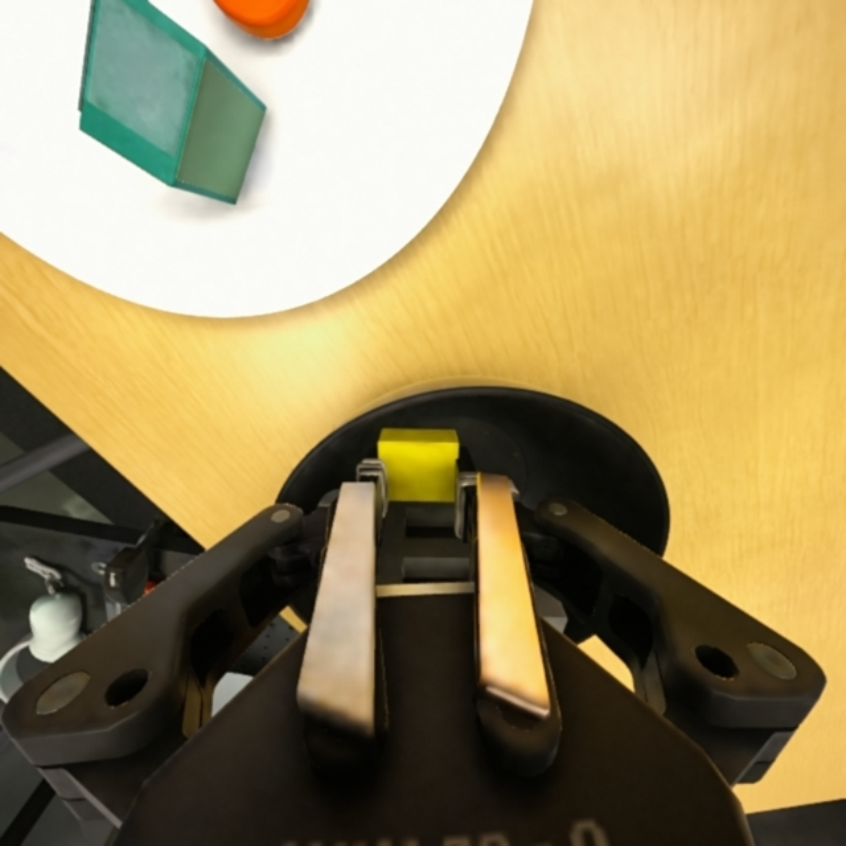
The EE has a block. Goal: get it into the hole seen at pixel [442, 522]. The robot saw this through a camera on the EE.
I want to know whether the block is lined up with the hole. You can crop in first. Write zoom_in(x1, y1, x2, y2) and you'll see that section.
zoom_in(330, 390, 540, 600)
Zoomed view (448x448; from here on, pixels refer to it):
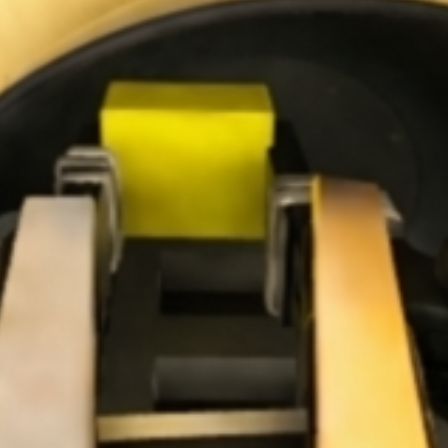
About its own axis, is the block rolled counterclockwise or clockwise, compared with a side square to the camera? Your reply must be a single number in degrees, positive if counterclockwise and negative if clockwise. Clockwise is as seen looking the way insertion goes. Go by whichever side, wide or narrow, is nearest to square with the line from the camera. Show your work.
Across its leading end, its midline runs from [110, 216] to [264, 219]
Square to the camera, that would run from [110, 216] to [264, 219]
So it's rolled about 0°
=> 0
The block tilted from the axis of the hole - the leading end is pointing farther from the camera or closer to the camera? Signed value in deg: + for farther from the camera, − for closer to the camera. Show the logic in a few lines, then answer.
Leading end at [187, 217]
20 mm back along its center line: [189, 132]
If it were straight, that would be at [189, 137]
The difference has a component of 6.1 px farther from the camera
At about 2.7 px/mm, that's 6.1 / 2.7 = 2.3 mm
Its back end leans asin(2.3 / 20) = 7° that way, so its leading end points closer to the camera
=> -7
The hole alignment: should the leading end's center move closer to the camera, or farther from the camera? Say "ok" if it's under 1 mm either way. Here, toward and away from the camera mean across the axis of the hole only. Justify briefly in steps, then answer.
Leading end at [187, 217], hole at [238, 282]
Gap along the axis ≈ 24.4 mm
Pushed straight in, it lands at [185, 303]
Its miss has a component of 23.4 px closer to the camera
Scale that way ≈ 3.2 px/mm
Offset = 23.4 / 3.2 = 7.3 mm
=> farther
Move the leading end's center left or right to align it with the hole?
right
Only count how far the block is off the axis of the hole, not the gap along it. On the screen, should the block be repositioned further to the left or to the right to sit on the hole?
It should be repositioned further to the right.
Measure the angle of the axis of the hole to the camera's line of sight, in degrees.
46°
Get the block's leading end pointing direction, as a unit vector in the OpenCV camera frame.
[-0.02, 0.94, 0.35]
